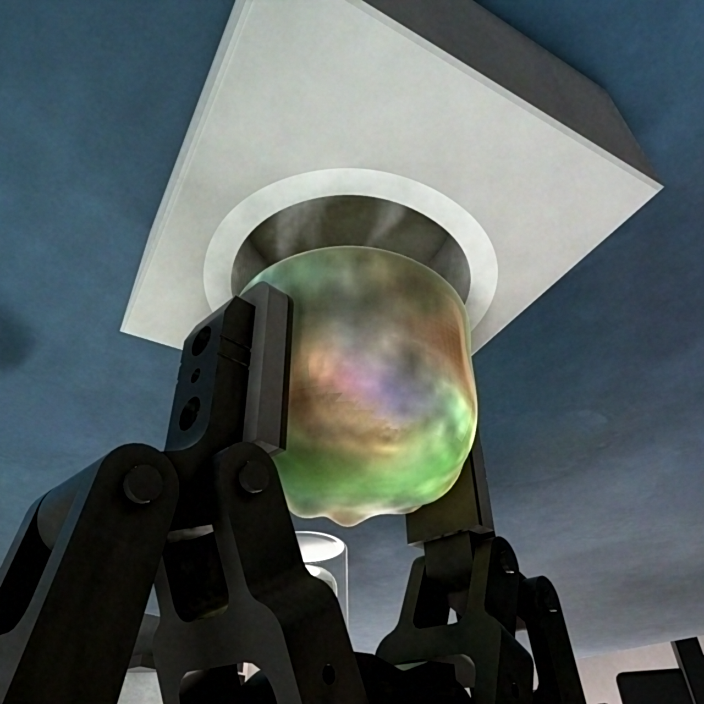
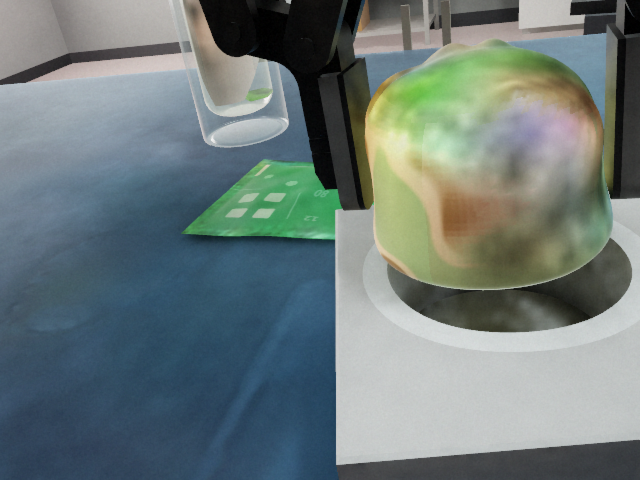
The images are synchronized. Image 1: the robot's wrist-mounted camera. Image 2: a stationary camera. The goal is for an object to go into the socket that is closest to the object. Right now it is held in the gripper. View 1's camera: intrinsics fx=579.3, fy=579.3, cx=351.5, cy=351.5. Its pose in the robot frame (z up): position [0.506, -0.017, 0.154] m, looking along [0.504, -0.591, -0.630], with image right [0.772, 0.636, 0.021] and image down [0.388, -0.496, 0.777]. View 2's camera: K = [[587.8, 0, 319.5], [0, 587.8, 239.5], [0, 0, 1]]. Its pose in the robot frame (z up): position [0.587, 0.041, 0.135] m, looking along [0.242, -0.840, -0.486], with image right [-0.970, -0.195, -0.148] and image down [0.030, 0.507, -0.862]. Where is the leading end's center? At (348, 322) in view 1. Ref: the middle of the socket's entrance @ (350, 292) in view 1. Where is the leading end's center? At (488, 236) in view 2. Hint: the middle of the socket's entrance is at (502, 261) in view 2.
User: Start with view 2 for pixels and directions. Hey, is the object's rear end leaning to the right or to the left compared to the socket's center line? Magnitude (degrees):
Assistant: Left, 2.9°
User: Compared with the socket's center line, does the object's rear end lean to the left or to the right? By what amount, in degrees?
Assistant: Left, 2.9°
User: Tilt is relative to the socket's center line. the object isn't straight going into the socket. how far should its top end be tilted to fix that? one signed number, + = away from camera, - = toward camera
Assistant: -3.0°
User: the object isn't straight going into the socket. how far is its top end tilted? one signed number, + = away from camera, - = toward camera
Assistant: +3.0°
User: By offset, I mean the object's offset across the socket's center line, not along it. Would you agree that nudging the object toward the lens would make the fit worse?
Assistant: No
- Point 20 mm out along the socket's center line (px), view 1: (352, 351)
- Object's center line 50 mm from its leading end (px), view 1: (353, 503)
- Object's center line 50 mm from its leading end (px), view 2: (475, 52)
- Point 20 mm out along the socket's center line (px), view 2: (502, 195)
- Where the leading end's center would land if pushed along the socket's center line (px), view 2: (488, 251)
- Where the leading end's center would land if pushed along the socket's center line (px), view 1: (348, 309)
